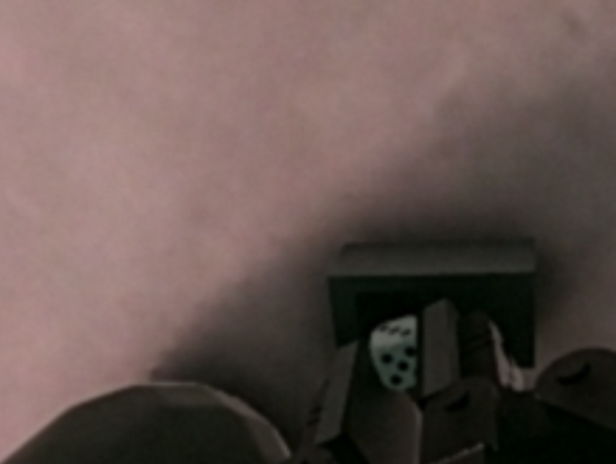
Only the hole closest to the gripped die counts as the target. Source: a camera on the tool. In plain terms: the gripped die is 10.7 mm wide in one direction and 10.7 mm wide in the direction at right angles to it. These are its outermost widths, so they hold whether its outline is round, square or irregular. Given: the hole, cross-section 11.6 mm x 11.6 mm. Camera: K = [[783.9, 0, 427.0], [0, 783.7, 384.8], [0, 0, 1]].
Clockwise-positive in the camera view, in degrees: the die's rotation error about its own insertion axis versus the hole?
-15°
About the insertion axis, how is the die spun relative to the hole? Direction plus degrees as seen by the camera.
CCW 15°
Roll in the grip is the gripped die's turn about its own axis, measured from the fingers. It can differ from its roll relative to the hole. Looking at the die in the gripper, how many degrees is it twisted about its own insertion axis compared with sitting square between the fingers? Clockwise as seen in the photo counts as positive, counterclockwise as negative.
8°
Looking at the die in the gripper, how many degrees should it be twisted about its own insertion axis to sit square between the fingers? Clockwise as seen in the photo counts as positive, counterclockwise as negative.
-8°
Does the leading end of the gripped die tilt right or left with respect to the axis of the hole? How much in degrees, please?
6° left
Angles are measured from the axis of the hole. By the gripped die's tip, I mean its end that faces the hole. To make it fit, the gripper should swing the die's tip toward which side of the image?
Right
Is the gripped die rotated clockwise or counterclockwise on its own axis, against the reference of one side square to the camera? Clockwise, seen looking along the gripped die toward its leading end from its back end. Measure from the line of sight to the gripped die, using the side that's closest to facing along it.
Counterclockwise
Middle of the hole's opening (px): [389, 321]
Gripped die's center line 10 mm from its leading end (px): [403, 364]
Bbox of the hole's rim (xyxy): [359, 295, 418, 346]
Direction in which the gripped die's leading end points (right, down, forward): [0.01, -0.52, 0.85]
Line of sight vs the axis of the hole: 28°
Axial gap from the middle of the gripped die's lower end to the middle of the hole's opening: 3.9 mm
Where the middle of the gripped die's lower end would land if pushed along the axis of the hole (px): [407, 331]
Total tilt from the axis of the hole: 7°
